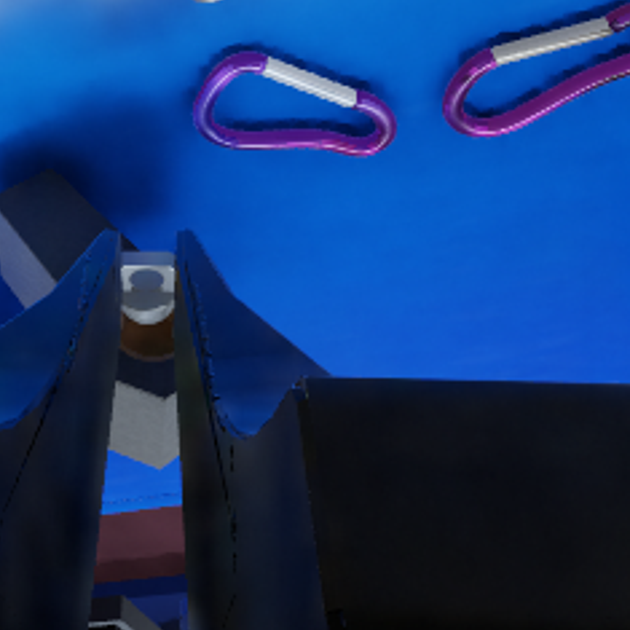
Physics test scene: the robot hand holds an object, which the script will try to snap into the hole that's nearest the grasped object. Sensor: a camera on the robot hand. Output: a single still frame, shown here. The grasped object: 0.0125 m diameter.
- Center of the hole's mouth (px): (152, 324)
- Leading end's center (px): (147, 303)
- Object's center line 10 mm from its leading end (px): (146, 270)
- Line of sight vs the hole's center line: 34°
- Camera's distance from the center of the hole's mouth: 17.6 cm
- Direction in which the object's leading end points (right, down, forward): [0.01, 0.71, 0.71]
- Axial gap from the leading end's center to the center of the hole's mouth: 13.4 mm
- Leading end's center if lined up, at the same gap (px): (154, 285)
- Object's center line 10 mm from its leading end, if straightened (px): (148, 271)
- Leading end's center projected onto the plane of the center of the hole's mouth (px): (145, 342)
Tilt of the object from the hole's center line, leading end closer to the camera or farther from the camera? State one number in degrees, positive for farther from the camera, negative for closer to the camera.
-1
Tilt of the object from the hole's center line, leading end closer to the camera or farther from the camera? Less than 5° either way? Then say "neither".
neither
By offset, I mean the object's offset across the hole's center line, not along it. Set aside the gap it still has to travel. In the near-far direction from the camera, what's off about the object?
It's too near the camera.
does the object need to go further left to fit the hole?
no
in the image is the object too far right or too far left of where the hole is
too far left
